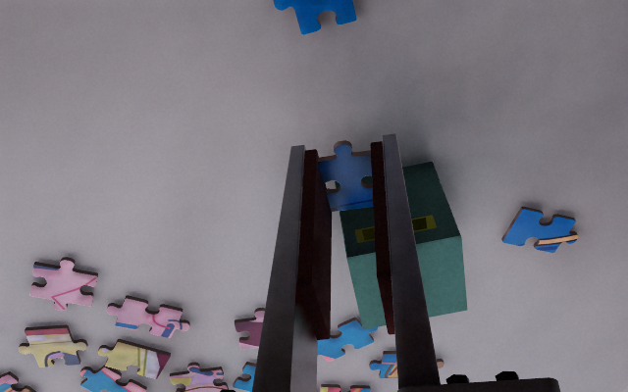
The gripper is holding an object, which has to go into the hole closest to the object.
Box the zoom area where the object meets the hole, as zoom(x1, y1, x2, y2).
zoom(260, 90, 480, 310)
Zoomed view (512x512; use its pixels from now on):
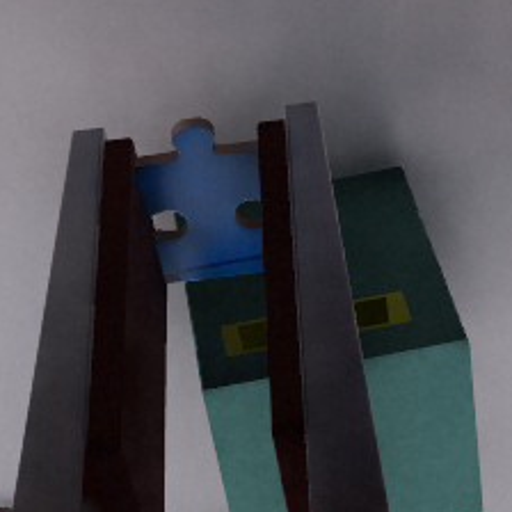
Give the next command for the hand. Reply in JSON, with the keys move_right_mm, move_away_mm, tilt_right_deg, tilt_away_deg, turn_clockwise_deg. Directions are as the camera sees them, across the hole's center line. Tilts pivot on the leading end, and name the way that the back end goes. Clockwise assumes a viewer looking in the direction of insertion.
{"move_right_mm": 9.4, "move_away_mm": -2.6, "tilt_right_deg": 0, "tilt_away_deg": 11, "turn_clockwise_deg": -6}
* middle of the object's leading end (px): (223, 272)
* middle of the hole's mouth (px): (314, 323)
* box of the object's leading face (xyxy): [160, 258, 287, 285]
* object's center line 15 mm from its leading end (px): (204, 186)
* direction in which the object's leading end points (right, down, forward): [0.19, 0.64, 0.75]
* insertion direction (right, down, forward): [0.19, 0.78, 0.60]
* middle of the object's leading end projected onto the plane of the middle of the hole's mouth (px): (234, 323)
